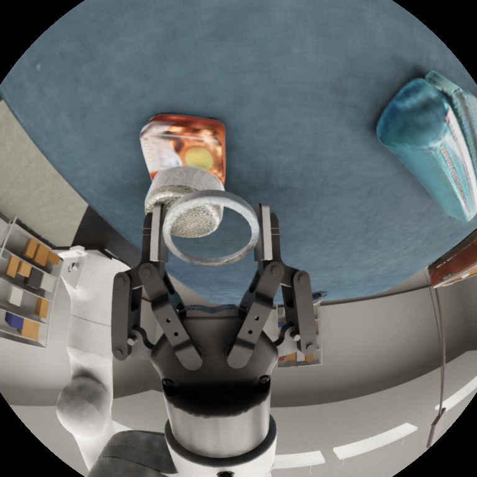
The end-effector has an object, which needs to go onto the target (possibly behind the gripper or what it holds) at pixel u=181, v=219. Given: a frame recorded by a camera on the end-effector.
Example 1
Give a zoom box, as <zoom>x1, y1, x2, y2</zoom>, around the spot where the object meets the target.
<zoom>70, 70, 350, 350</zoom>
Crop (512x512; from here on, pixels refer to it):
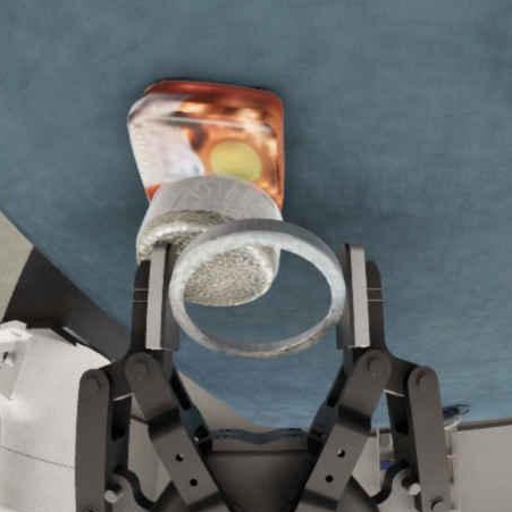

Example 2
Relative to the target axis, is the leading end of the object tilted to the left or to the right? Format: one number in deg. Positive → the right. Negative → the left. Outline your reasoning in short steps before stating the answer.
Leading end at (257, 291)
10 mm back along its center line: (257, 311)
If it were straight, that would be at (254, 316)
The difference has a component of 1.5 px to the right
At about 2.88 px/mm, that's 1.5 / 2.88 = 0.5 mm
Its tail end leans asin(0.5 / 10) = 3° that way, so its leading end points to the left
Answer: -3

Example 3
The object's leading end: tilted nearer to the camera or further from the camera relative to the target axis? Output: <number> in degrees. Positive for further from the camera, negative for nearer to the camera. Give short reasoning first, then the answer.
Leading end at (257, 291)
10 mm back along its center line: (257, 311)
If it were straight, that would be at (254, 316)
The difference has a component of 3.7 px nearer to the camera
At about 1.35 px/mm, that's 3.7 / 1.35 = 2.7 mm
Its tail end leans asin(2.7 / 10) = 16° that way, so its leading end points further from the camera
Answer: 16

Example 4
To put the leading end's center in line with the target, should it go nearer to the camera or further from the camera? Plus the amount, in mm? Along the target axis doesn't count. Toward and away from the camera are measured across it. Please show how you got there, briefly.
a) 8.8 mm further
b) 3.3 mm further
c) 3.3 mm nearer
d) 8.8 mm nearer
Leading end at (257, 291), target at (203, 273)
Gap along the axis ≈ 9.5 mm
Pushed straight on, it lands at (260, 270)
Its miss has a component of 12.7 px nearer to the camera
Scale that way ≈ 1.44 px/mm
Offset = 12.7 / 1.44 = 8.8 mm
Answer: a
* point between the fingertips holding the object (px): (257, 253)
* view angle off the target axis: 58 degrees
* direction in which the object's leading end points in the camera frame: [-0.10, -0.72, 0.69]
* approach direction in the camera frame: [0.03, -0.87, 0.48]
